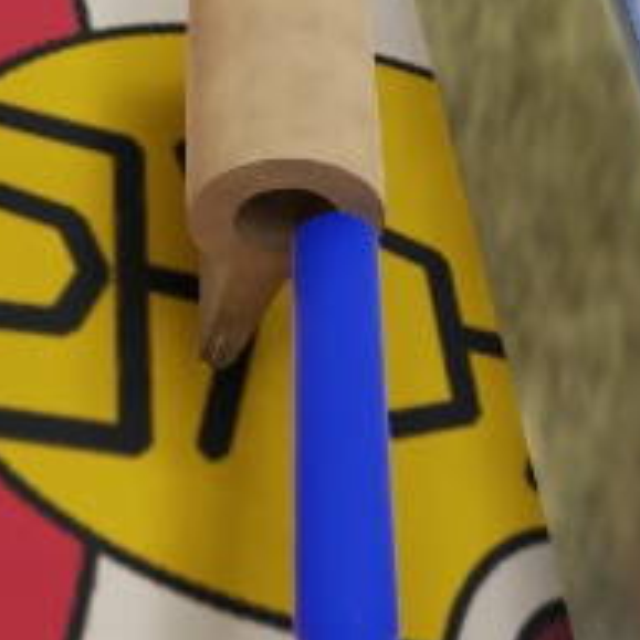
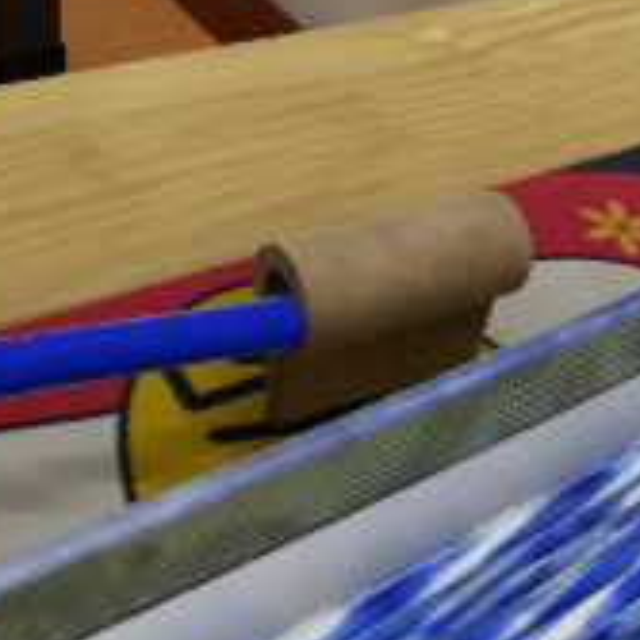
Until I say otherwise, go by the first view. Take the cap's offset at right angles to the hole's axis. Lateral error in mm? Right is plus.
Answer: 3.5 mm

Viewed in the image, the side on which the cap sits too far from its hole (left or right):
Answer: Right

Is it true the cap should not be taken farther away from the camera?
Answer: Yes

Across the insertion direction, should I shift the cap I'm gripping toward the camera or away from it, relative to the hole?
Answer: I should shift it toward the camera.

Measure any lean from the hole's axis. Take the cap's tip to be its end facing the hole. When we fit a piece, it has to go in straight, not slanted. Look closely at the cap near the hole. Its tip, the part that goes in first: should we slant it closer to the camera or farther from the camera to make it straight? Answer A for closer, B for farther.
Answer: A

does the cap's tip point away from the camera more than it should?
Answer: yes
